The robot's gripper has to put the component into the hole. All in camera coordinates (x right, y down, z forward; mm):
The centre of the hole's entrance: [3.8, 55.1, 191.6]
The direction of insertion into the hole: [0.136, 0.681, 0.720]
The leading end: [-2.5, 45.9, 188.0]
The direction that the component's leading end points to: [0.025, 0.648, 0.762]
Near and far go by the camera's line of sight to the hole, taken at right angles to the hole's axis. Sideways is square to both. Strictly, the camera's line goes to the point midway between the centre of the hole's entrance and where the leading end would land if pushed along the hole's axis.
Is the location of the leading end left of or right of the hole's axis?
Left

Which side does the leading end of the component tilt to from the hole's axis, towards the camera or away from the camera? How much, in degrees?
4.5° away

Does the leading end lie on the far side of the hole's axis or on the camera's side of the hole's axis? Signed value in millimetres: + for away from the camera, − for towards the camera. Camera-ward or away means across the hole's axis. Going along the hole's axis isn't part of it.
5.3

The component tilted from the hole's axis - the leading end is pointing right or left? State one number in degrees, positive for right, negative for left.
-5.4
